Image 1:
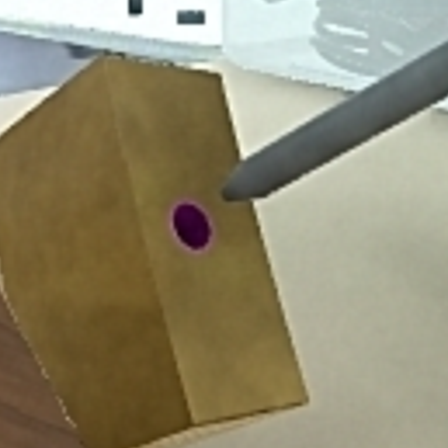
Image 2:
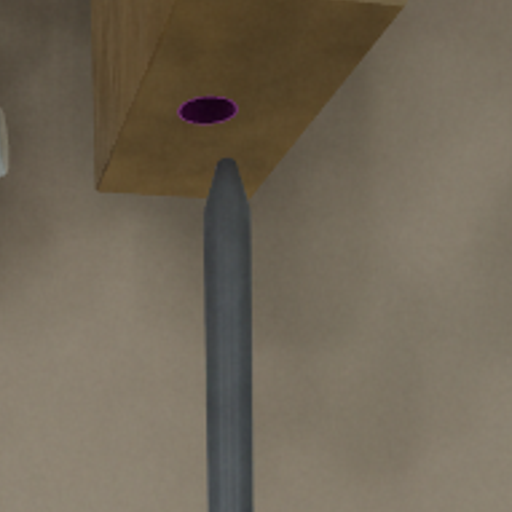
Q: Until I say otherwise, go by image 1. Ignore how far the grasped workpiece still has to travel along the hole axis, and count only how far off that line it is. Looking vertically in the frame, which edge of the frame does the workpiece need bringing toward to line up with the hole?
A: The bottom edge
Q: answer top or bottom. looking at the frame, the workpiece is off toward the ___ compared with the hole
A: top
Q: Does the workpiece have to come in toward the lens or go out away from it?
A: in
